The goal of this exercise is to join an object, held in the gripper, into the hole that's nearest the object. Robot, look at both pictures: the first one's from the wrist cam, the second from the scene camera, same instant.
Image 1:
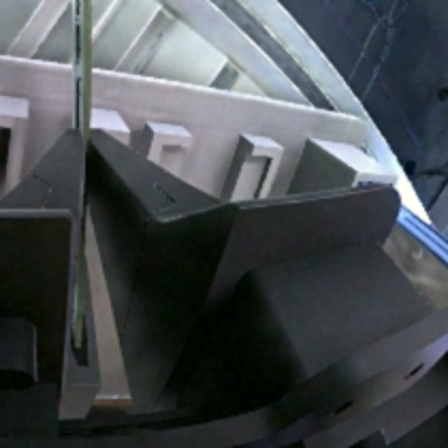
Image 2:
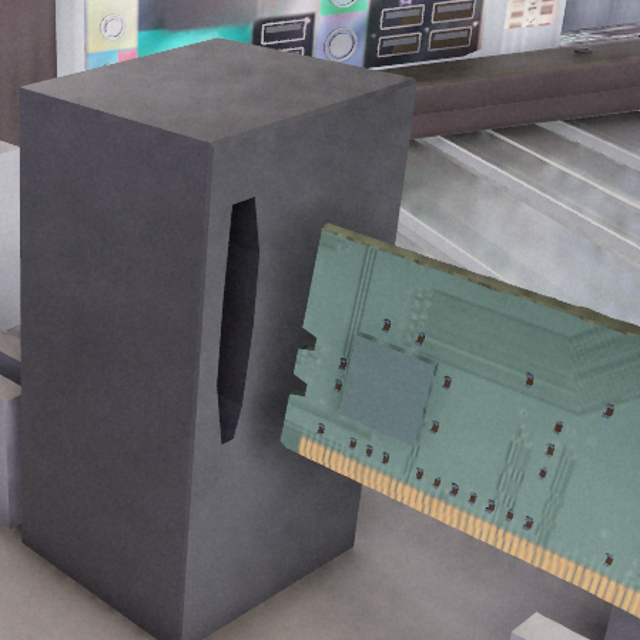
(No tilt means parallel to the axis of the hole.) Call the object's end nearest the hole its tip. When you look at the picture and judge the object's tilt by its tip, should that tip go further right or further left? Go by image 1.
The tip should go further left.
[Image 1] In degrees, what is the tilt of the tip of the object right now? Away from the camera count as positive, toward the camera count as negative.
-2°
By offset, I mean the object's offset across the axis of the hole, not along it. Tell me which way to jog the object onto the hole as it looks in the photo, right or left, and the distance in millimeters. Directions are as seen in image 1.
Right, 2.8 millimeters
